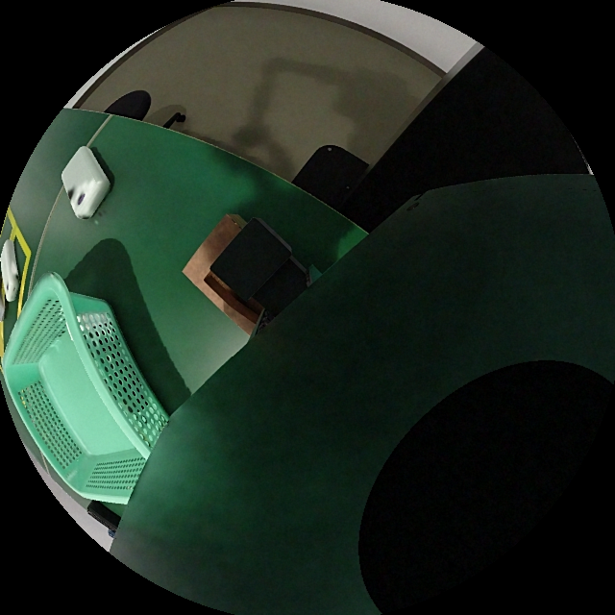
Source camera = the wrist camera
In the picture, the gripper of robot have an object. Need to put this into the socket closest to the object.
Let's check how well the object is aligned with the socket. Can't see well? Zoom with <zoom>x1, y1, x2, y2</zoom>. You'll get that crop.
<zoom>140, 120, 380, 360</zoom>
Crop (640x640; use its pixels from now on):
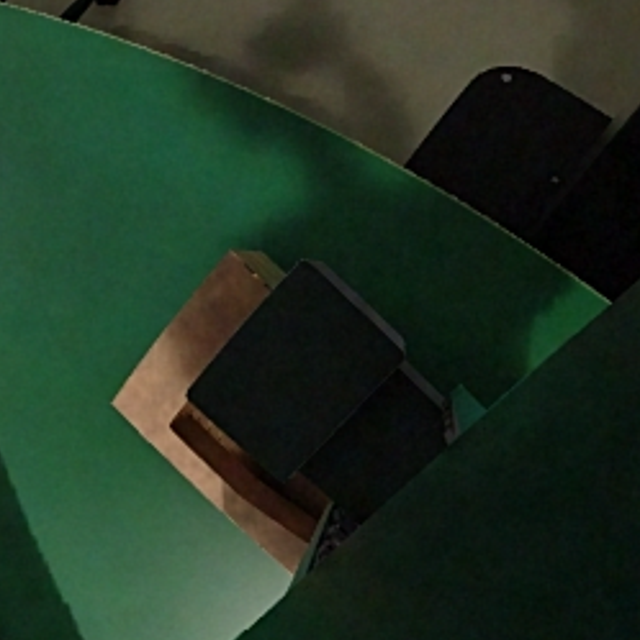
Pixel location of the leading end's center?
(341, 387)
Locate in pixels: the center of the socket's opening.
(280, 443)
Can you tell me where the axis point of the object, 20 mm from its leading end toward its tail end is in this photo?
(334, 403)
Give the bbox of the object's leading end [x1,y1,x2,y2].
[219, 261, 455, 491]
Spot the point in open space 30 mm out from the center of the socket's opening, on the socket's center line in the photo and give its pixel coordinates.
(250, 475)
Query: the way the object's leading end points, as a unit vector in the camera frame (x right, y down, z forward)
[-0.08, -0.39, 0.92]
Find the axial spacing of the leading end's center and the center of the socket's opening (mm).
5.3
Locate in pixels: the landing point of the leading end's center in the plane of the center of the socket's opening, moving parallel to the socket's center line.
(344, 384)
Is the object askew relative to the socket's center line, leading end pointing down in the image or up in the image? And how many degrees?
1° up
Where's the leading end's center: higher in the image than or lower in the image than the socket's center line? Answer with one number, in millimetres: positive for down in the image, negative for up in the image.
-18.3
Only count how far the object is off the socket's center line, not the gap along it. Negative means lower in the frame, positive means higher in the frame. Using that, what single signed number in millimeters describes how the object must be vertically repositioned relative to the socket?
-18.3 mm
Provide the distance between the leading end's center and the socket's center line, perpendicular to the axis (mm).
28.5
